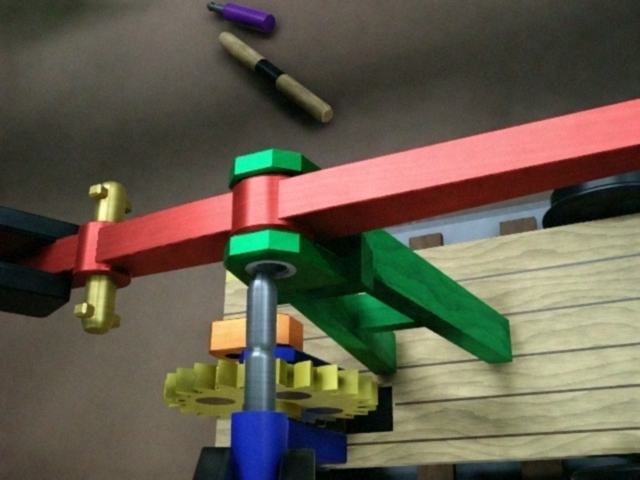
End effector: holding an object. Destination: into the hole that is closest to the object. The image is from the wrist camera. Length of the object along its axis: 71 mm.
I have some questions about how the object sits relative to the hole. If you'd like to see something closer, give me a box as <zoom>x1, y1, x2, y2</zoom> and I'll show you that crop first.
<zoom>160, 240, 320, 400</zoom>
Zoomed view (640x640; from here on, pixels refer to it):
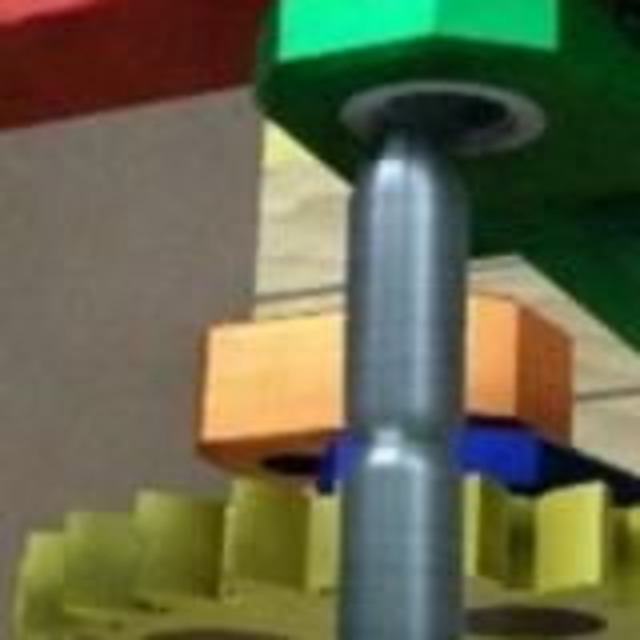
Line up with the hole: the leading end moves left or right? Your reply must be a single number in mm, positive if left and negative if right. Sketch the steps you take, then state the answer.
Leading end at (409, 138), hole at (443, 117)
Gap along the axis ≈ 1.2 mm
Pushed straight in, it lands at (410, 118)
Its miss has a component of 32.9 px left
Scale that way ≈ 17.23 px/mm
Offset = 32.9 / 17.23 = 1.9 mm
Final answer: -1.9
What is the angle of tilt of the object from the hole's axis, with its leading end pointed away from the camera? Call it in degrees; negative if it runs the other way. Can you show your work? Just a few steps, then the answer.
If it were straight, the object would be seen about 70° from end-on
It's seen about 76° from end-on
Its rear end leans 76 - 70 = 6° away from the camera, so its leading end points towards the camera
Final answer: -6
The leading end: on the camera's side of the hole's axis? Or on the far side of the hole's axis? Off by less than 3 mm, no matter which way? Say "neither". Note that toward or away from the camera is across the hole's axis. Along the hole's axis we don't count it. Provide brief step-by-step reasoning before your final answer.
Leading end at (409, 138), hole at (443, 117)
Gap along the axis ≈ 1.2 mm
Pushed straight in, it lands at (410, 118)
Its miss has a component of 2.3 px away from the camera
Scale that way ≈ 6.06 px/mm
Offset = 2.3 / 6.06 = 0.4 mm
Final answer: neither
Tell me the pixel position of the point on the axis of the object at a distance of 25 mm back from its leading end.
(401, 574)
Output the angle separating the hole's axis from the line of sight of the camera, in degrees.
69°
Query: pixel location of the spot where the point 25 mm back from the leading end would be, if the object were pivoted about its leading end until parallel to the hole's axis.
(392, 566)
